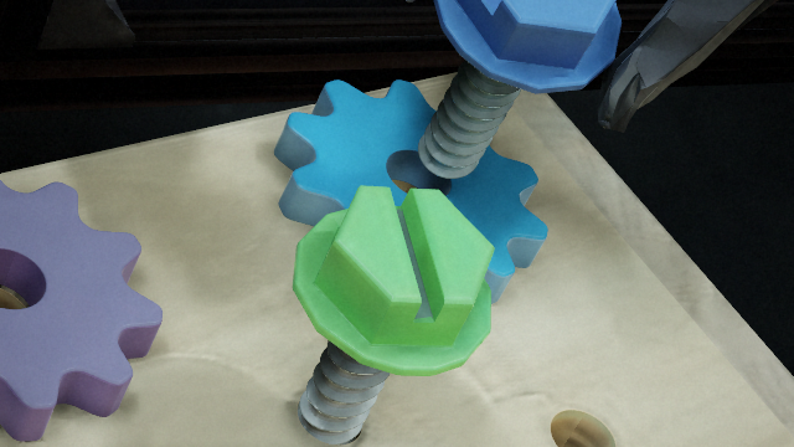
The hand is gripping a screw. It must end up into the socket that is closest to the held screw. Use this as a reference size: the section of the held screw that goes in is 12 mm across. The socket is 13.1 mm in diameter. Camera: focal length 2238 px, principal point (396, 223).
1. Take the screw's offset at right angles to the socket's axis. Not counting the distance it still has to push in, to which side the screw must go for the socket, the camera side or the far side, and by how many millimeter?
To the camera side, 2.9 mm.
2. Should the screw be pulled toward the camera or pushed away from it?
pulled
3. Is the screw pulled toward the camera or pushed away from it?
pushed
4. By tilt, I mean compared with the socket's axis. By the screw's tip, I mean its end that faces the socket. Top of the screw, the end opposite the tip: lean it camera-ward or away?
Away
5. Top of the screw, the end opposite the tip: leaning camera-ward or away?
Camera-ward
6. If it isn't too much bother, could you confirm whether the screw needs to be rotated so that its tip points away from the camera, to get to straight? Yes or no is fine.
No
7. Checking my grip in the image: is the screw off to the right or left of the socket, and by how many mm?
Right, 2.5 mm
